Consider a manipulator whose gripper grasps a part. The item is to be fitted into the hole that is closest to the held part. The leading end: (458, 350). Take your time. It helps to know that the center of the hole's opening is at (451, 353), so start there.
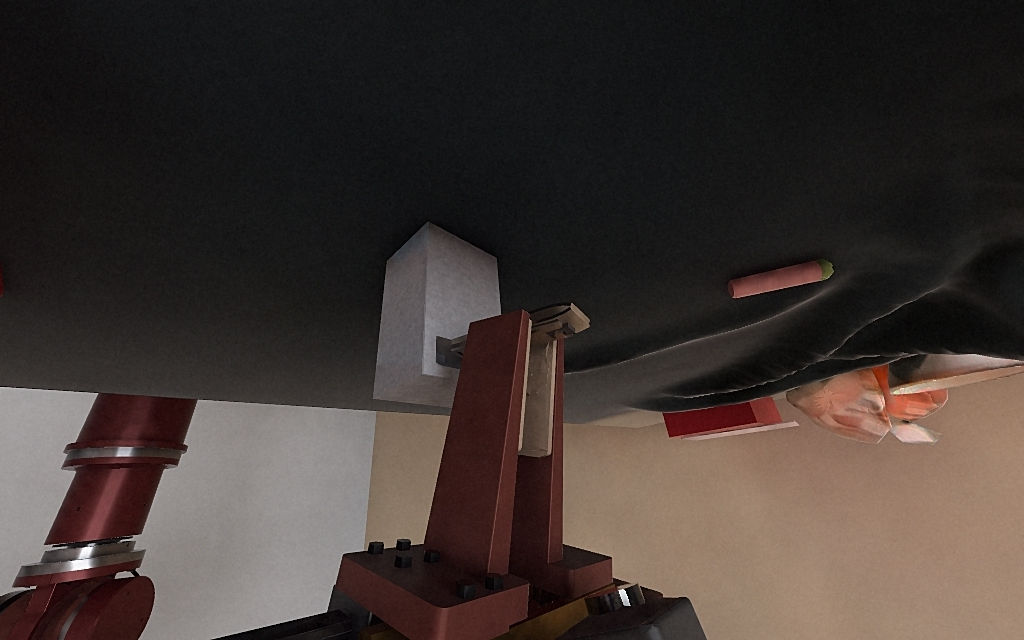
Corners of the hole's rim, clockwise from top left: (436, 335), (466, 343), (467, 370), (435, 364)
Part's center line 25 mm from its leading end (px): (506, 337)
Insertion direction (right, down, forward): [-0.71, 0.37, 0.60]
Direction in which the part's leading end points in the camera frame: [-0.77, 0.23, 0.59]
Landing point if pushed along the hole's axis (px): (452, 353)
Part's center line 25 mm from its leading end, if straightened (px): (502, 328)

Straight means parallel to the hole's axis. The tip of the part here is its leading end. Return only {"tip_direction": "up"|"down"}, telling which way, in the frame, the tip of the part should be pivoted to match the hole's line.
{"tip_direction": "down"}

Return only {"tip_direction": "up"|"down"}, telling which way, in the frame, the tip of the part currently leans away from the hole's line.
{"tip_direction": "up"}

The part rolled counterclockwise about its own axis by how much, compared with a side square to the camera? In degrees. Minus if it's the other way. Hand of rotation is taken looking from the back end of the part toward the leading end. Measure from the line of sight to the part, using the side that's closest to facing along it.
-34

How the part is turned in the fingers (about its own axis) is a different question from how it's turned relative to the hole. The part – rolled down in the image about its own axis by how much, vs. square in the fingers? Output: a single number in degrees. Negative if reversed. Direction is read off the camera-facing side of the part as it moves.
-6
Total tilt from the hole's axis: 9°
